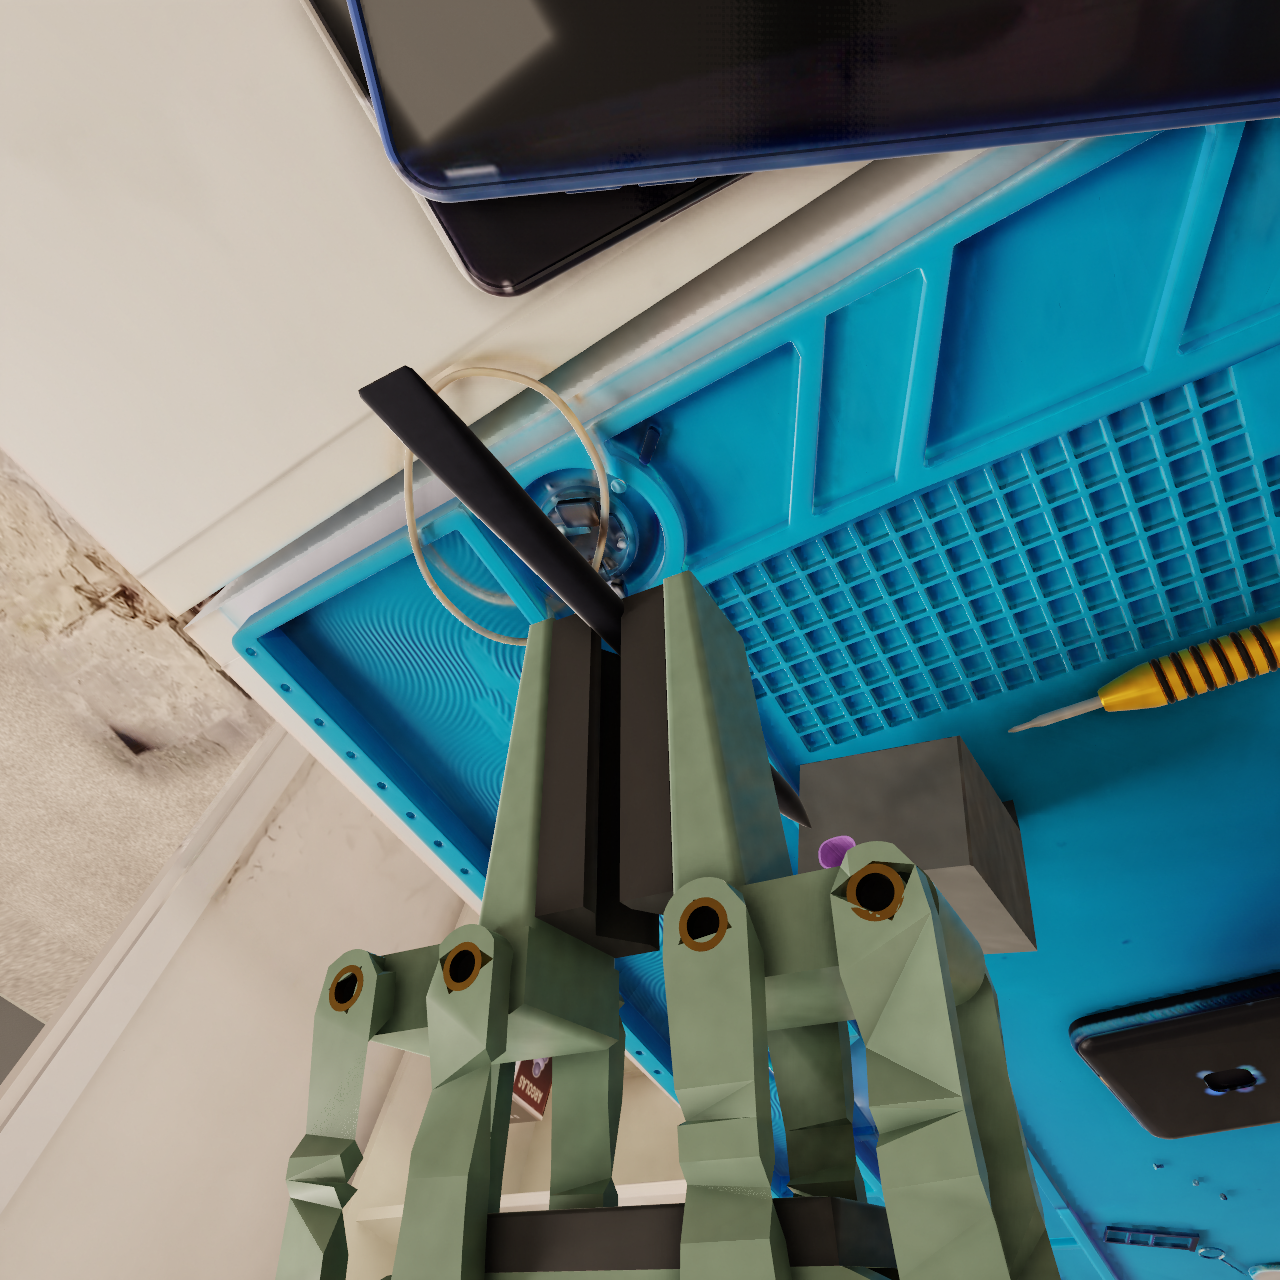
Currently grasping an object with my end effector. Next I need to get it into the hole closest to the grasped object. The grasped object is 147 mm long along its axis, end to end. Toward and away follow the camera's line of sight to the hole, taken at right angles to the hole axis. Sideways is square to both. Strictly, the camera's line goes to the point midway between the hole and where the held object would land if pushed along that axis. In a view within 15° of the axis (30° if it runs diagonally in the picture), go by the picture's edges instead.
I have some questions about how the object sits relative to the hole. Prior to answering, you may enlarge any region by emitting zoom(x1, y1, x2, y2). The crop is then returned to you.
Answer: zoom(740, 750, 870, 880)
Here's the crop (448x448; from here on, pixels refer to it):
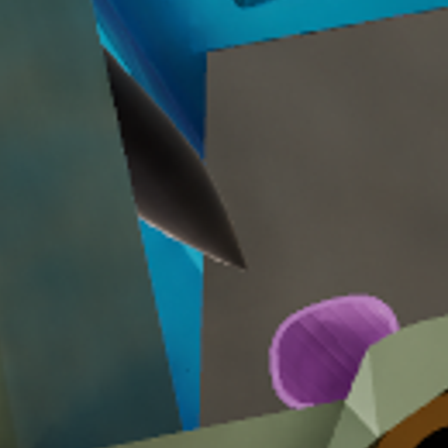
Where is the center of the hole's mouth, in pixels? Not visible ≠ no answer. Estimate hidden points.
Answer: (334, 353)
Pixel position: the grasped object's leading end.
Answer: (243, 267)
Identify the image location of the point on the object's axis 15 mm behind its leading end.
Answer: (165, 185)
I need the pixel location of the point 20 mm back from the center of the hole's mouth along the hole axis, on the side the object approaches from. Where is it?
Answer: (214, 230)
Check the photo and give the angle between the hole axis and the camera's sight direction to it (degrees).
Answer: 32.6°
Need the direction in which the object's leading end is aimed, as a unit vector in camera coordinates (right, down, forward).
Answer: [0.48, 0.51, 0.71]
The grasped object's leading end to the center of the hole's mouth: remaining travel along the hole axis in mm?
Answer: 10.8 mm
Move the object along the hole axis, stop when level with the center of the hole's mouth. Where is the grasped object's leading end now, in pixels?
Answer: (307, 331)
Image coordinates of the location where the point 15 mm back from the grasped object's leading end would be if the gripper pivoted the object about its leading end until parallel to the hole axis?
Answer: (148, 170)
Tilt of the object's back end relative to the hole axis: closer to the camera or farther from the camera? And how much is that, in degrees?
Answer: closer, 6.4°
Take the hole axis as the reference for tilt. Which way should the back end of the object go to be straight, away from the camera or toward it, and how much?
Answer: Away from the camera, 6.4 degrees.
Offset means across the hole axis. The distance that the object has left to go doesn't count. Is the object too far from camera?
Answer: Yes
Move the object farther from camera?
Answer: No
